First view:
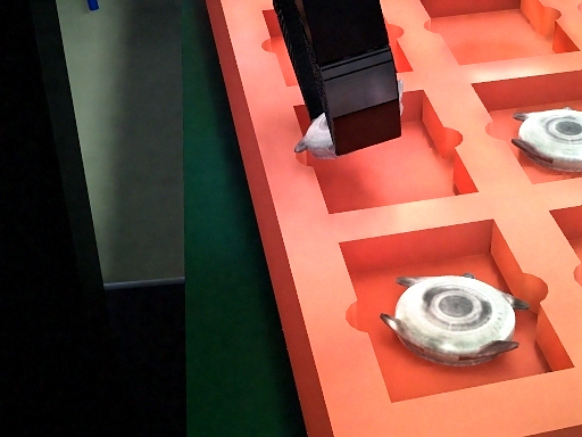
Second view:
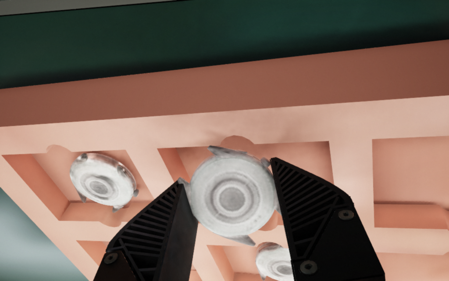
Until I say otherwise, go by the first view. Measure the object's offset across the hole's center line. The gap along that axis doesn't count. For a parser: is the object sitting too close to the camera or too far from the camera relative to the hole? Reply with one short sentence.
It is too close to the camera.
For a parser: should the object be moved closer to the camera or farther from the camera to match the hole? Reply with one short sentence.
It should be moved farther from the camera.
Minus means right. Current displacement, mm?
9.1 mm
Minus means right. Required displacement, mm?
-9.1 mm
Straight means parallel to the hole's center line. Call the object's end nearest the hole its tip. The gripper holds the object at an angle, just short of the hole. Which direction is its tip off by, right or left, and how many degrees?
Right, 27 degrees
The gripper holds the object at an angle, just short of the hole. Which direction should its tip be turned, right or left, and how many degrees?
Left, 27 degrees
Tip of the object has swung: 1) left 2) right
2
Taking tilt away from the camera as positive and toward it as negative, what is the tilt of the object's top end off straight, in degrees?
+7°
